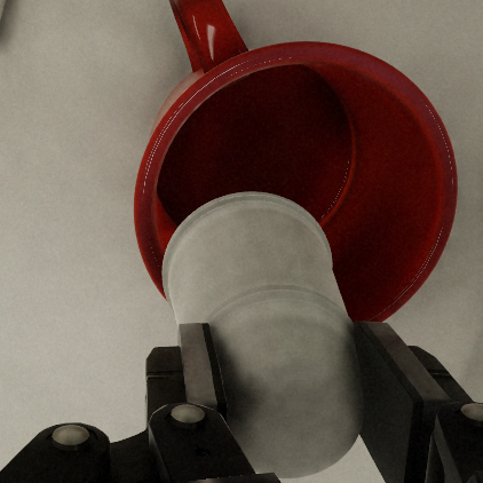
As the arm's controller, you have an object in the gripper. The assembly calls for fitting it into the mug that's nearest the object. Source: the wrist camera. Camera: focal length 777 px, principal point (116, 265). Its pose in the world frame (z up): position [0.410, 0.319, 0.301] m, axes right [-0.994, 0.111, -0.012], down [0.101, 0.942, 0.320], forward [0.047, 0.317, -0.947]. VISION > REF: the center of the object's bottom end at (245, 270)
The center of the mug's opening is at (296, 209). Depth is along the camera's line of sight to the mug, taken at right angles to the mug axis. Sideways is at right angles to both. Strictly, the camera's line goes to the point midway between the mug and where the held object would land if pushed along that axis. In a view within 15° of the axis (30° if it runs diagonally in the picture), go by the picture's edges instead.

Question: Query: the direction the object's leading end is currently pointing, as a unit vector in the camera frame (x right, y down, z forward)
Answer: [0.01, -0.42, 0.91]
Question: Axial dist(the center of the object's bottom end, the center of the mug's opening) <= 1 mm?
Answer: no
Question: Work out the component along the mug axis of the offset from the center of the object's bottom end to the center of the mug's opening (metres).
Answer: 0.0142 m
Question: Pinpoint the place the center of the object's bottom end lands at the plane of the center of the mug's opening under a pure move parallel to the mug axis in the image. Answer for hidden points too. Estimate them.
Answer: (238, 254)
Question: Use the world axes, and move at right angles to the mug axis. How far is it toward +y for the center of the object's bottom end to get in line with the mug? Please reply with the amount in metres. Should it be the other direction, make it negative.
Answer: -0.0116
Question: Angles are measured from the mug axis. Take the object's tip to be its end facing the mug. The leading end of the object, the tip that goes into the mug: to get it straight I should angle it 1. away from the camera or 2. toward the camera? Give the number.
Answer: 1
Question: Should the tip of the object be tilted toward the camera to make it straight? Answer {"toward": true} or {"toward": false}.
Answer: {"toward": false}
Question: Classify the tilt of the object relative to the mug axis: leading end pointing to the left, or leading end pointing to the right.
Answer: right
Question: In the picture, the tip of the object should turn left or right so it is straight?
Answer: left
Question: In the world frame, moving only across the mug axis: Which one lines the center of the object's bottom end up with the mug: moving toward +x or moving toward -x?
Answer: -x
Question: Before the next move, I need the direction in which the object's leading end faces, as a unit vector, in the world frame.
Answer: [-0.01, -0.11, -0.99]
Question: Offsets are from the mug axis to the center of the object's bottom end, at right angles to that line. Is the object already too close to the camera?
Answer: No
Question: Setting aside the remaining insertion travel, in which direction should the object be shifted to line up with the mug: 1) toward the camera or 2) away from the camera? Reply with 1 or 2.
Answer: 1
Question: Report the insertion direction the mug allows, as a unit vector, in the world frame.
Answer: [0.00, 0.00, -1.00]
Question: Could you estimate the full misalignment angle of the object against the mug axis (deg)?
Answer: 6 degrees
